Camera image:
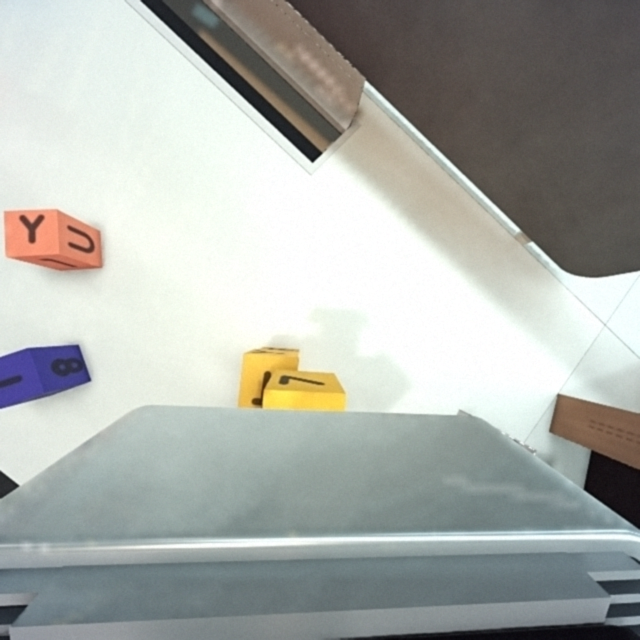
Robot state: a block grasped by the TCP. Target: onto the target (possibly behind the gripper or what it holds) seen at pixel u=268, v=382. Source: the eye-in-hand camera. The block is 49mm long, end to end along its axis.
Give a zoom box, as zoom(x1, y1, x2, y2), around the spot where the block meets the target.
zoom(150, 270, 370, 490)
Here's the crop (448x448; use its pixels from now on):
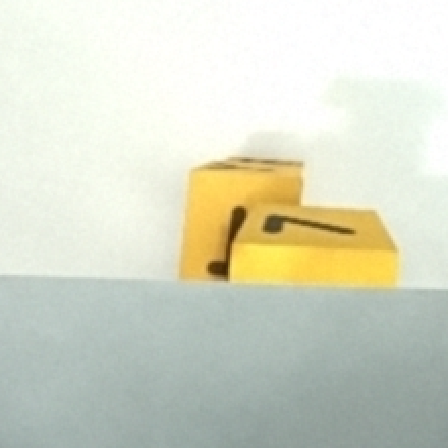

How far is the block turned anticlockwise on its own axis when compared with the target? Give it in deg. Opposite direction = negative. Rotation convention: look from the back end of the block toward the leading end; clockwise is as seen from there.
1

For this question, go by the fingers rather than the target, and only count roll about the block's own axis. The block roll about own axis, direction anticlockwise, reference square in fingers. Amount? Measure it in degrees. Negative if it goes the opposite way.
0

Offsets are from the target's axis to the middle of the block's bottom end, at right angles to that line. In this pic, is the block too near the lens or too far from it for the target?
Too far

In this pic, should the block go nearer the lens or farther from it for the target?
Nearer

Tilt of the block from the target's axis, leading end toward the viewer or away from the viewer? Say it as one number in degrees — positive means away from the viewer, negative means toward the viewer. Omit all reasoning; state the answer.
-3

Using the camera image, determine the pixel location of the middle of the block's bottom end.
(311, 266)

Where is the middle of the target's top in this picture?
(241, 229)

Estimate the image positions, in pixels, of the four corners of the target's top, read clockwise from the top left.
(190, 169), (302, 177), (292, 290), (177, 284)

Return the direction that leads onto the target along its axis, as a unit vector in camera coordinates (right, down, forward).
[-0.10, 0.05, 0.99]

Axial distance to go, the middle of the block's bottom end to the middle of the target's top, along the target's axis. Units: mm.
Hard to tell from this far: probably 12 to 33 mm. A closer look would settle it.

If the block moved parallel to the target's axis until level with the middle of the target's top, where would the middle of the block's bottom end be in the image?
(310, 253)

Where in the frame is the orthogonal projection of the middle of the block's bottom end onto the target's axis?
(235, 240)
